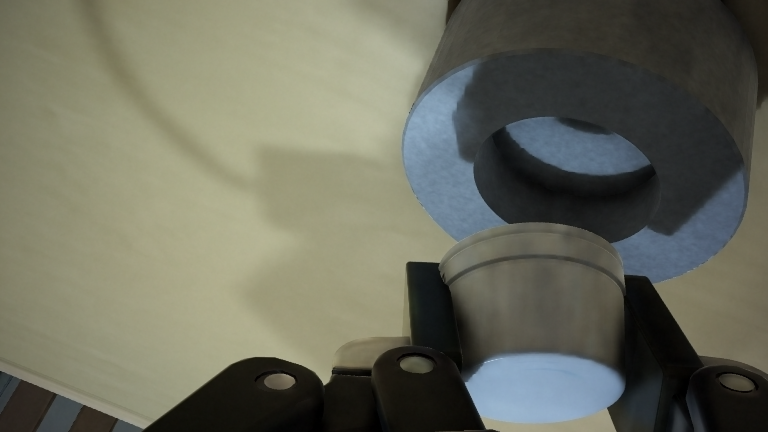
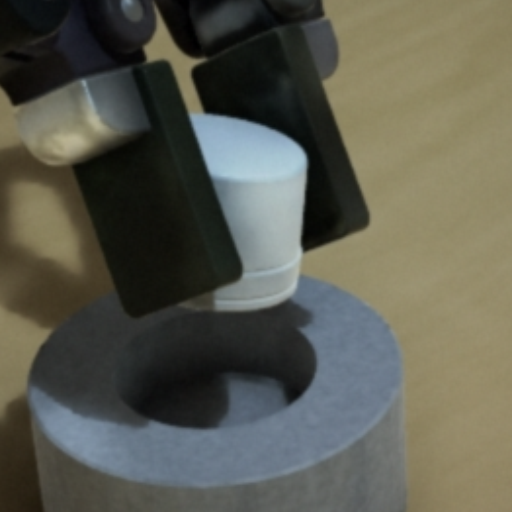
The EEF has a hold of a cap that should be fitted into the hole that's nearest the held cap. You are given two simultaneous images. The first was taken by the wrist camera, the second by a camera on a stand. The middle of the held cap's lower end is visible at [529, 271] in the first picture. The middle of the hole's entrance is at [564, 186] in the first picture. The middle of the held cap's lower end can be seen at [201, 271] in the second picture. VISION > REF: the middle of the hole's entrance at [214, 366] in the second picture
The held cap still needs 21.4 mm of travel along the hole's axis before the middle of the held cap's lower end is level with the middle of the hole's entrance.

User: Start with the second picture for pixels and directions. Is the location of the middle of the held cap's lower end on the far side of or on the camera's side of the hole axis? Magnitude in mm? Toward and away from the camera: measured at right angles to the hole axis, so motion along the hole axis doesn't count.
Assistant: Camera's side, 2.2 mm
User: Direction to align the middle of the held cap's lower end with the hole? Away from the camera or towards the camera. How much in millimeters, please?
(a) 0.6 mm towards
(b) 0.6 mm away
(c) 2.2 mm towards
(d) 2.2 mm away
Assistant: d
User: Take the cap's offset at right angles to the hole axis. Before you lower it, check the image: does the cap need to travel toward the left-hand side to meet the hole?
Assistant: No
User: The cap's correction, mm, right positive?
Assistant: 0.9 mm
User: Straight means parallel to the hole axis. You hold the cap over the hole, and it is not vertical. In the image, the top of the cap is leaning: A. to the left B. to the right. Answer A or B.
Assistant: B
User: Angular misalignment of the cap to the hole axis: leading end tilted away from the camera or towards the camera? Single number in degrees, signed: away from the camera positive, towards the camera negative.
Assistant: -9
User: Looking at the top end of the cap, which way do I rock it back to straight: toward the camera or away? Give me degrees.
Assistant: Toward the camera, 9°
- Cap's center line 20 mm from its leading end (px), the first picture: [534, 374]
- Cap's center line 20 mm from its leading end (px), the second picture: [218, 161]
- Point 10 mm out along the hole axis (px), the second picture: [210, 319]
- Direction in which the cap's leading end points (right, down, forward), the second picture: [-0.16, 0.91, 0.38]
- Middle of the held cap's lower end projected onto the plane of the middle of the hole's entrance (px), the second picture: [210, 374]
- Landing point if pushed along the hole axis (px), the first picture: [552, 185]
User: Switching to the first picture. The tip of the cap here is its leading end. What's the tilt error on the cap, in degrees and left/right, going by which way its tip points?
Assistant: 15° left
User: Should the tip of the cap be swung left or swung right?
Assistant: It should be swung right.
